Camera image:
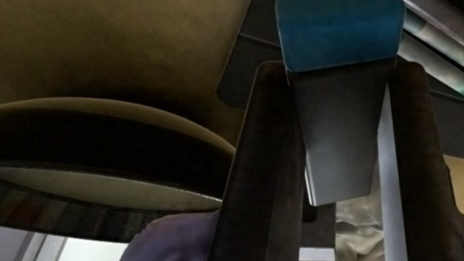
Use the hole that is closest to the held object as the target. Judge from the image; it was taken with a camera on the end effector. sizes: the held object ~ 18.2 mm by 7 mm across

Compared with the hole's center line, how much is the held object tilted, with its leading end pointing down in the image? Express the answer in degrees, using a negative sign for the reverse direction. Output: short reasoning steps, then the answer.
Leading end at (339,190)
50 mm back along its center line: (339,90)
If it were straight, that would be at (338,111)
The difference has a component of 20.8 px up in the image
At about 4.8 px/mm, that's 20.8 / 4.8 = 4.3 mm
Its tail end leans asin(4.3 / 50) = 5° that way, so its leading end points down in the image
Answer: 5

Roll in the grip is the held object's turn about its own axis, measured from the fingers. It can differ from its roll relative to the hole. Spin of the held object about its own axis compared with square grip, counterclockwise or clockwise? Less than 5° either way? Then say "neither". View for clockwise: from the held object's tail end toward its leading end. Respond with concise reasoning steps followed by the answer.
Across its leading end, its midline runs from (308,196) to (368,184)
Square in the fingers, that would run from (308,189) to (369,191)
So it's rolled about 13° counterclockwise
Answer: counterclockwise

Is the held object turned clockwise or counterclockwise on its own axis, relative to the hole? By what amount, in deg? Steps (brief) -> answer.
Across its leading end, its midline runs from (308,196) to (368,184)
Matched to the hole, that would run from (308,189) to (369,191)
So it's rolled about 13° counterclockwise
Answer: 13° counterclockwise

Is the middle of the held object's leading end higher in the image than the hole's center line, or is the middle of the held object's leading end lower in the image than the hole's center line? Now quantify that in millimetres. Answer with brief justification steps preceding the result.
Leading end at (339,190), hole at (286,204)
Gap along the axis ≈ 34.2 mm
Pushed straight in, it lands at (339,216)
Its miss has a component of 12.1 px down in the image
Scale that way ≈ 2.8 px/mm
Offset = 12.1 / 2.8 = 4.3 mm
Answer: 4.3 mm lower

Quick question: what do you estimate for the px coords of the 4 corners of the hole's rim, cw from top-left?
(258,187), (317,188), (316,222), (253,221)

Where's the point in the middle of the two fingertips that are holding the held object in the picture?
(342,92)

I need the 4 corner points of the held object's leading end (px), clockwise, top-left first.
(306,185), (365,173), (372,196), (310,208)

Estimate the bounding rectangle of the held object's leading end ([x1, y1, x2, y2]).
[306, 173, 372, 208]

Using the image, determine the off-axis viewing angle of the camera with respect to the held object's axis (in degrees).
20
